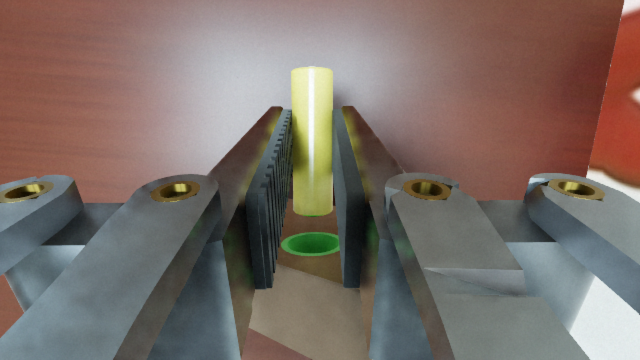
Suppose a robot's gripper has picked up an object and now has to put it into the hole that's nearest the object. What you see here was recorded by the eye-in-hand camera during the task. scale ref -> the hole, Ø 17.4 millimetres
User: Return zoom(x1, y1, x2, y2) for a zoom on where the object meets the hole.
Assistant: zoom(180, 50, 420, 290)
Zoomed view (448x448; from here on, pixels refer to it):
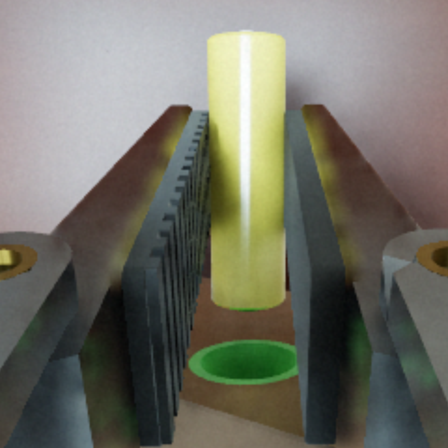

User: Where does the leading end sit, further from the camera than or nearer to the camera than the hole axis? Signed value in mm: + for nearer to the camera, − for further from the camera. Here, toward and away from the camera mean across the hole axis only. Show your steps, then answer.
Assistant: Leading end at [248, 308], hole at [248, 360]
Gap along the axis ≈ 6.9 mm
Pushed straight in, it lands at [249, 342]
Its miss has a component of 17.8 px further from the camera
Scale that way ≈ 1.91 px/mm
Offset = 17.8 / 1.91 = 9.3 mm
Answer: -9.3

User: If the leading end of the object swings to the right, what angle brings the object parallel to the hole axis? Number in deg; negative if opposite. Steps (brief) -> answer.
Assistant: Leading end at [248, 308]
50 mm back along its center line: [246, 36]
If it were straight, that would be at [241, 36]
The difference has a component of 5.4 px to the right
At about 5.63 px/mm, that's 5.4 / 5.63 = 1.0 mm
Its rear end leans asin(1.0 / 50) = 1° that way, so its leading end points to the left
Answer: 1
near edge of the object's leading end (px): [248, 318]
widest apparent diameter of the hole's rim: 97 px
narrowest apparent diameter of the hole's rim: 36 px
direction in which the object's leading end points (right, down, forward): [0.00, 0.98, 0.17]
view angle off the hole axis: 69 degrees
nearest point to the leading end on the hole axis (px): [247, 323]
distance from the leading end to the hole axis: 9.3 mm
